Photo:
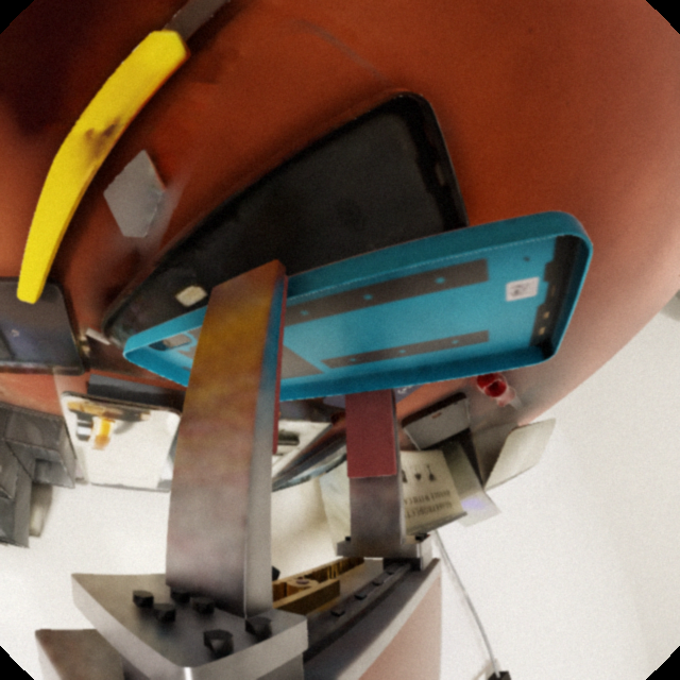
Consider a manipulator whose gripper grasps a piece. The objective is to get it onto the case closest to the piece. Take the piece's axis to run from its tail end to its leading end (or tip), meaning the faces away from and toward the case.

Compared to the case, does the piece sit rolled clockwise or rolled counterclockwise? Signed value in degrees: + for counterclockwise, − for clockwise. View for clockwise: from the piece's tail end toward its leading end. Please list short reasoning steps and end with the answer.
Across its leading end, its midline runs from (184, 368) to (562, 292)
Matched to the case, that would run from (187, 370) to (563, 289)
So it's rolled about 1° clockwise
=> -1
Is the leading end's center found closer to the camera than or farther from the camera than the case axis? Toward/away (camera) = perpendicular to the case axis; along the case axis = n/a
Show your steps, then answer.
Leading end at (326, 339), case at (279, 277)
Gap along the axis ≈ 33.8 mm
Pushed straight on, it lands at (307, 280)
Its miss has a component of 10.7 px farther from the camera
Scale that way ≈ 1.81 px/mm
Offset = 10.7 / 1.81 = 5.9 mm
=> Farther
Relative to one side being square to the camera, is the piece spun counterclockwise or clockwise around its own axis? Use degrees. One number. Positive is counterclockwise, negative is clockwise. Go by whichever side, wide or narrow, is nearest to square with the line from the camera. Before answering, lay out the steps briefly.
Across its leading end, its midline runs from (184, 368) to (562, 292)
Square to the camera, that would run from (129, 330) to (524, 348)
So it's rolled about 29° counterclockwise
=> 29
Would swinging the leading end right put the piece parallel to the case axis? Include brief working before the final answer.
Leading end at (326, 339)
10 mm back along its center line: (325, 365)
If it were straight, that would be at (333, 361)
The difference has a component of 8.8 px left
At about 2.92 px/mm, that's 8.8 / 2.92 = 3.0 mm
Its tail end leans asin(3.0 / 10) = 17° that way, so its leading end points right
=> No
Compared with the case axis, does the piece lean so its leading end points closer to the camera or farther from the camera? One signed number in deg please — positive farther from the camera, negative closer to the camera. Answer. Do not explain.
-11
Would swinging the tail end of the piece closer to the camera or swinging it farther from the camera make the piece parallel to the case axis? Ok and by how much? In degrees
11° closer
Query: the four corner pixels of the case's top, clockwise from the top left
(91, 333), (422, 79), (474, 240), (211, 396)
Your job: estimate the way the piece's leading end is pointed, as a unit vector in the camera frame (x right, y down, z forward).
[0.02, -0.90, 0.45]
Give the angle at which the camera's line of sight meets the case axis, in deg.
39
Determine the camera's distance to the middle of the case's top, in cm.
13.3 cm
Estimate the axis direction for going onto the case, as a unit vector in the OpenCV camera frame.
[-0.27, -0.75, 0.61]
